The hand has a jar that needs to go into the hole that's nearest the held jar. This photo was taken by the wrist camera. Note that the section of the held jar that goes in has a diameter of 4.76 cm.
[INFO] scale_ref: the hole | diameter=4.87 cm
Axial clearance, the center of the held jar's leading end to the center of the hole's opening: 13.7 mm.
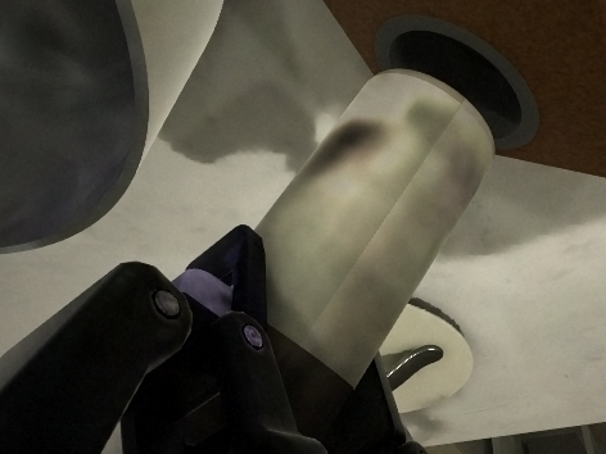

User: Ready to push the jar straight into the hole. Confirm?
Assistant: Not yet. Tilt the jar's rear end 6 degrees away from the camera, pivoting on its leading end. Then push it straight in.
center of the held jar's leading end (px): (431, 122)
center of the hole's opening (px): (452, 89)
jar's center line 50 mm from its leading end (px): (341, 246)
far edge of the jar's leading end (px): (411, 150)
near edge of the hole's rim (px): (478, 51)
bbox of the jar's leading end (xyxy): [370, 65, 497, 170]
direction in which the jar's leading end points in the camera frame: [0.54, -0.78, 0.32]
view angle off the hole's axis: 60 degrees
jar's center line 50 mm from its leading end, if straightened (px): (341, 250)
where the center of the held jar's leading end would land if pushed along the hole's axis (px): (453, 90)
